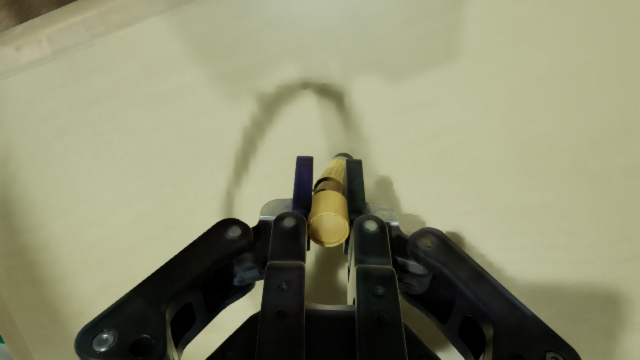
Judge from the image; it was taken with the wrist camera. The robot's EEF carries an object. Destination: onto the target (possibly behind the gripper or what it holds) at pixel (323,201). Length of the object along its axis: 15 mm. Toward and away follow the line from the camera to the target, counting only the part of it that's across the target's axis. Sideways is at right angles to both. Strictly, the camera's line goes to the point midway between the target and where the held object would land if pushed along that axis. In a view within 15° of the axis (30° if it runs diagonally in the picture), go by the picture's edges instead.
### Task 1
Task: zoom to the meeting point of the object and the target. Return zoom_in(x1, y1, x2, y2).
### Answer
zoom_in(270, 130, 380, 240)
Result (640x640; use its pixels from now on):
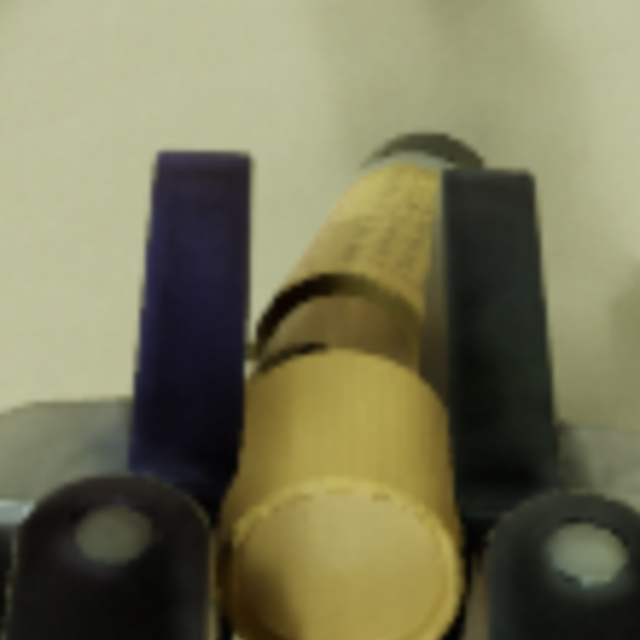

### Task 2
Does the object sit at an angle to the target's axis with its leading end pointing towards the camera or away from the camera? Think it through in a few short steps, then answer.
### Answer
Leading end at [339, 446]
10 mm back along its center line: [339, 534]
If it were straight, that would be at [313, 500]
The difference has a component of 21.0 px away from the camera
At about 14.6 px/mm, that's 21.0 / 14.6 = 1.4 mm
Its tail end leans asin(1.4 / 10) = 8° that way, so its leading end points towards the camera
Final answer: Towards

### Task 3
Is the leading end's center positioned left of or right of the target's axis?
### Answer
Right

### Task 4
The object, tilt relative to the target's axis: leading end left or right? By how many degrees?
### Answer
Left, 14°

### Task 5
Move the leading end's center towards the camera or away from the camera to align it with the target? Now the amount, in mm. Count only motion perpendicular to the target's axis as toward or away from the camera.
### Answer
Away, 5.6 mm

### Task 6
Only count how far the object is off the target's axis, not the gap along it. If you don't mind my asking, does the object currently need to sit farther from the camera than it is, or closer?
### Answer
farther

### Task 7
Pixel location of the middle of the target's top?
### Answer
[313, 418]

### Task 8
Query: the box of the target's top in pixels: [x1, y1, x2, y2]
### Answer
[237, 344, 390, 491]

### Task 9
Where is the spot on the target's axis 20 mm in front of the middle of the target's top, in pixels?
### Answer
[260, 518]

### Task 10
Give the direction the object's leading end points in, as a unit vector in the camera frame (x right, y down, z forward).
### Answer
[0.02, -0.50, 0.87]

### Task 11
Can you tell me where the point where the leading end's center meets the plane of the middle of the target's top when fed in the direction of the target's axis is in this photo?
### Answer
[376, 370]
